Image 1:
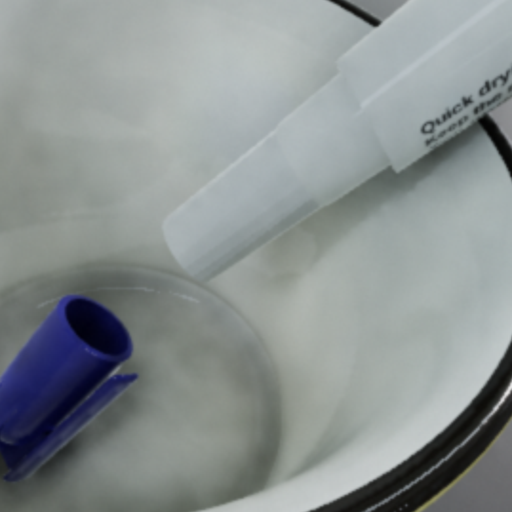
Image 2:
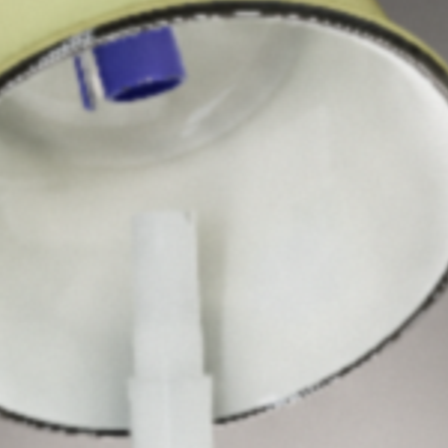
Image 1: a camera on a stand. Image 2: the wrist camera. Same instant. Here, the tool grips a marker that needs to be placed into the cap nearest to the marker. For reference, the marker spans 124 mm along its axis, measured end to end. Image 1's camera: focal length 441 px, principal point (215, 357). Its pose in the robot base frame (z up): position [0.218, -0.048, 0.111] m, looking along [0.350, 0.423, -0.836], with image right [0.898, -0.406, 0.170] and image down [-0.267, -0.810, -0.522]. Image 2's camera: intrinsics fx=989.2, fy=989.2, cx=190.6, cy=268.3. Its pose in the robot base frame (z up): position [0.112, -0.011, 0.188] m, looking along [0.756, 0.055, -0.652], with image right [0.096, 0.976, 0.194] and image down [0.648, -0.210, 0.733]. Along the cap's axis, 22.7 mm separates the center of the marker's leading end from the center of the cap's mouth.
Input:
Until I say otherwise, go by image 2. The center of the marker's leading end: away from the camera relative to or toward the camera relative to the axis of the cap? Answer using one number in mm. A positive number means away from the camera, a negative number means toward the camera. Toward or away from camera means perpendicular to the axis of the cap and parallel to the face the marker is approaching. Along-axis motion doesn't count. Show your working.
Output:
Image 2: leading end at (162, 213), cap at (147, 90)
Image 1: leading end at (189, 249), cap at (98, 326)
Let g be the gap along the axis, d the offset away from image 2's camera, and s the offset to the right in image 2
s ≈ -3.2 mm
In image 2 it looks 22.2 mm out along the axis: 0.98 g + 0.2 d = 22.2
In image 1 it looks 2.5 mm across the axis (right is positive): 0.66 d - 0.75 s = 2.5
Solving: g = 22.6 mm, d = 0.2 mm
Answer: +0.2

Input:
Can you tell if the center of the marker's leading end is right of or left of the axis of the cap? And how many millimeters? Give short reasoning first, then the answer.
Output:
Leading end at (162, 213), cap at (147, 90)
Gap along the axis ≈ 22.7 mm
Pushed straight in, it lands at (130, 95)
Its miss has a component of 17.2 px left
Scale that way ≈ 5.42 px/mm
Offset = 17.2 / 5.42 = 3.2 mm
Answer: 3.2 mm left

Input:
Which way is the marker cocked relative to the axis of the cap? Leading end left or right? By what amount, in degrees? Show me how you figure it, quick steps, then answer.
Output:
Leading end at (162, 213)
30 mm back along its center line: (169, 376)
If it were straight, that would be at (204, 371)
The difference has a component of 35.1 px left
At about 5.45 px/mm, that's 35.1 / 5.45 = 6.4 mm
Its tail end leans asin(6.4 / 30) = 12° that way, so its leading end points right
Answer: 12 deg right
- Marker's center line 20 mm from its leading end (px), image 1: (298, 169)
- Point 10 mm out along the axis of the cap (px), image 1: (131, 289)
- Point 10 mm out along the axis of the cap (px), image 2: (161, 142)
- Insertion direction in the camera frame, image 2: [-0.26, -0.97, 0.02]
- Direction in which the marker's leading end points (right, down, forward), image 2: [-0.04, -1.00, 0.02]
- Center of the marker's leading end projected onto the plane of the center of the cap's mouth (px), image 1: (105, 340)

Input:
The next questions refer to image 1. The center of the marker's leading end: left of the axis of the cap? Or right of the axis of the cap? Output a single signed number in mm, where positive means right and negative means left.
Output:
+2.5

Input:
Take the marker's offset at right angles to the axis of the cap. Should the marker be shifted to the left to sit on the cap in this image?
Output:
Yes
